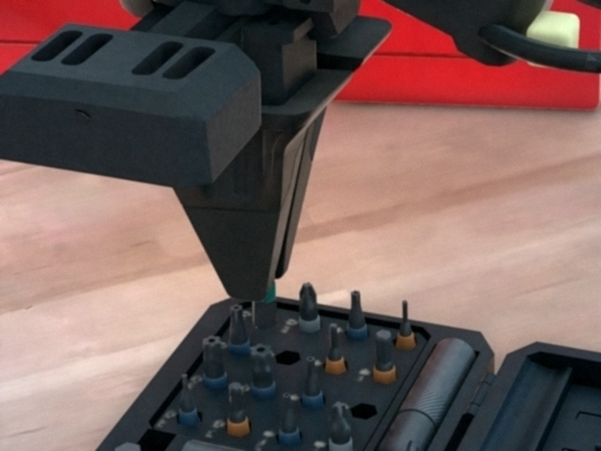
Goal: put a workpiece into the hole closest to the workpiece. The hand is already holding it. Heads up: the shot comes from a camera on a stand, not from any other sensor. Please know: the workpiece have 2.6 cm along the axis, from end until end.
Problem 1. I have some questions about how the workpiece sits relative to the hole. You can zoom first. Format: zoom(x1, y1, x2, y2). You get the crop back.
zoom(210, 270, 330, 390)
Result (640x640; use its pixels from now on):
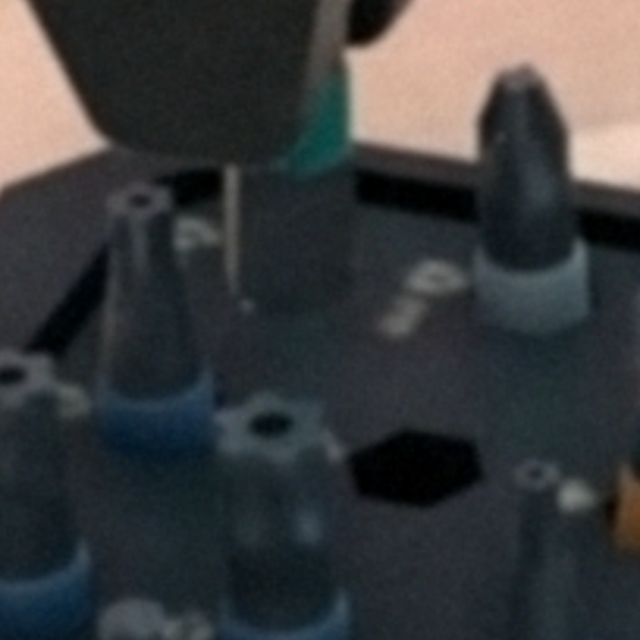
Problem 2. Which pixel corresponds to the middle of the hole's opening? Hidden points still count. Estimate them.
[416, 468]
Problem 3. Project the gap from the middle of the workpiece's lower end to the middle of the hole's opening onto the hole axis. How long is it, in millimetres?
13.4 mm
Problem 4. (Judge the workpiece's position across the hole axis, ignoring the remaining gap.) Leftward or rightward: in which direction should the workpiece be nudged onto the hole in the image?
Rightward
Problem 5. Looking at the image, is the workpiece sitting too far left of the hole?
Yes
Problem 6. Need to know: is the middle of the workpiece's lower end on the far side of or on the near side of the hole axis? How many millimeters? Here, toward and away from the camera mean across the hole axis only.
Near side, 1.9 mm
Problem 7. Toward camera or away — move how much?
1.9 mm away from the camera.
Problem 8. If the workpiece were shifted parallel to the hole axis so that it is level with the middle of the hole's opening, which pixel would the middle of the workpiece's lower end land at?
[304, 496]
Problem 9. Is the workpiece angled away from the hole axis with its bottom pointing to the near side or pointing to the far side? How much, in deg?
Far side, 0.6°
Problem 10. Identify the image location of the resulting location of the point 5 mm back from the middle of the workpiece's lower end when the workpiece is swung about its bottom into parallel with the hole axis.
[284, 211]
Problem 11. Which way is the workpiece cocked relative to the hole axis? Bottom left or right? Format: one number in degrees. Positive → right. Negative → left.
-3.7
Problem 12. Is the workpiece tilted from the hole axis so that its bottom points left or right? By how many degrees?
Left, 3.7°
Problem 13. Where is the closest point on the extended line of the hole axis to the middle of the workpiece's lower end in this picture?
[403, 262]
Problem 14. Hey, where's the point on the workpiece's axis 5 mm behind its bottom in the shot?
[290, 211]
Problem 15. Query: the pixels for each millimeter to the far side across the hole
10.3
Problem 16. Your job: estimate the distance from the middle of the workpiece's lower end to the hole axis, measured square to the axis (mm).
6.5 mm
